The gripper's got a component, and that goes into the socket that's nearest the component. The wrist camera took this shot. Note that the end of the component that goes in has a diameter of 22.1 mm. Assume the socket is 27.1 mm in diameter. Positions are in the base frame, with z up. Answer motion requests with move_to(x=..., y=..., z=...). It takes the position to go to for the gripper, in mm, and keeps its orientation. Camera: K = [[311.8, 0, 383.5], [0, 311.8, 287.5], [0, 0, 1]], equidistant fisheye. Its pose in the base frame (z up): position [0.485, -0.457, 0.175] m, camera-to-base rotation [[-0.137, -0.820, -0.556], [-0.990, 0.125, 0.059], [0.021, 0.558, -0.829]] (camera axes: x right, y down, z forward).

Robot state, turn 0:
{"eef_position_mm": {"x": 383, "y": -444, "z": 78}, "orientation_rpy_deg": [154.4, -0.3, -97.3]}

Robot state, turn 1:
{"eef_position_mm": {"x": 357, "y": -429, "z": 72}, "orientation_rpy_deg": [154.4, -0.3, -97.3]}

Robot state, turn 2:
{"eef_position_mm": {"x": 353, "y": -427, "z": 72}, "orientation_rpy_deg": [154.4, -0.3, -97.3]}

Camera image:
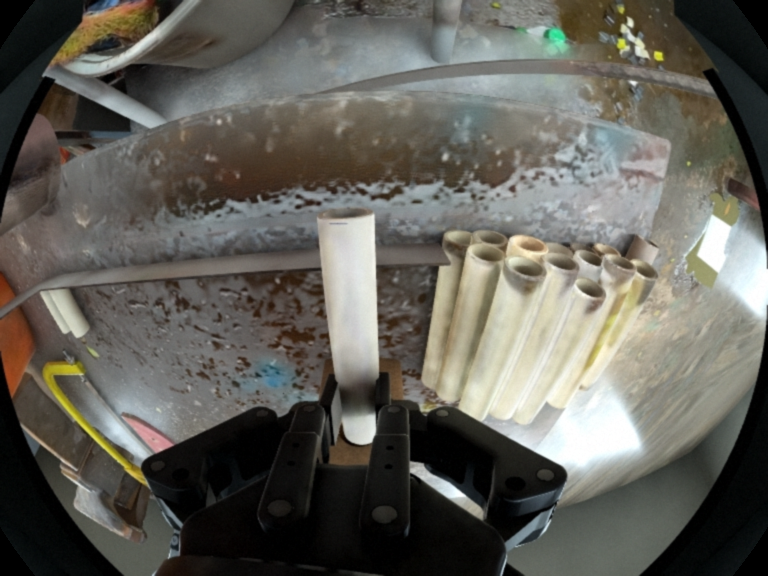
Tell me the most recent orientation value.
[154.4, -0.3, -97.3]
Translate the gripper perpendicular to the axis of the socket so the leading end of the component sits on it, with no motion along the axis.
move_to(x=355, y=-425, z=67)
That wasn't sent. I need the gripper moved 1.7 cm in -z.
move_to(x=353, y=-427, z=55)
